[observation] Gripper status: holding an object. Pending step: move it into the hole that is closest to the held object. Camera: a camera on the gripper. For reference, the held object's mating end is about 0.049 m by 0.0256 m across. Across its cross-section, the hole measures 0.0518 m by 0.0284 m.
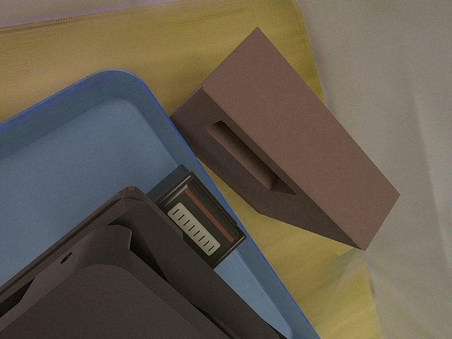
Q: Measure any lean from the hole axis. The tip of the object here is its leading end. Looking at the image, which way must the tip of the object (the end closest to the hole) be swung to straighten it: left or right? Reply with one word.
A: left

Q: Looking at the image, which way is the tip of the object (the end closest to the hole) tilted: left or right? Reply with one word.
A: right

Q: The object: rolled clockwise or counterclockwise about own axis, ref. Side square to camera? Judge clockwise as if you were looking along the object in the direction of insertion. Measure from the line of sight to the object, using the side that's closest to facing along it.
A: Clockwise

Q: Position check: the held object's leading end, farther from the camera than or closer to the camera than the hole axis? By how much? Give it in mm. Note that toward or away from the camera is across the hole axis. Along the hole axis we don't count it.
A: 17 mm farther

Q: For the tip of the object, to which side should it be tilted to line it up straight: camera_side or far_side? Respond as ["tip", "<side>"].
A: ["tip", "far_side"]

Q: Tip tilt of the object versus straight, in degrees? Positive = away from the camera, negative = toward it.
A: -5°

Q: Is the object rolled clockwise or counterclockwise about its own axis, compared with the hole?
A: Clockwise

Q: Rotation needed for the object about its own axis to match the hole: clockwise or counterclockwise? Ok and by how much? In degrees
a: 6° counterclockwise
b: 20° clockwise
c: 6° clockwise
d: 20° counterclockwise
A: a
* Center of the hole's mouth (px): (248, 160)
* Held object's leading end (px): (215, 198)
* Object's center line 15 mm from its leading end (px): (195, 216)
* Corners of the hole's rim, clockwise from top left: (203, 127), (221, 119), (297, 195), (268, 190)
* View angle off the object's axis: 89°
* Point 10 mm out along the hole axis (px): (236, 175)
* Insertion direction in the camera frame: [0.62, -0.76, 0.22]
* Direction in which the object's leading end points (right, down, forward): [0.74, -0.66, 0.12]
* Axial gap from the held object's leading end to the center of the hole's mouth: 23 mm
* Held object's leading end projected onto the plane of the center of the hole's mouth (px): (241, 166)
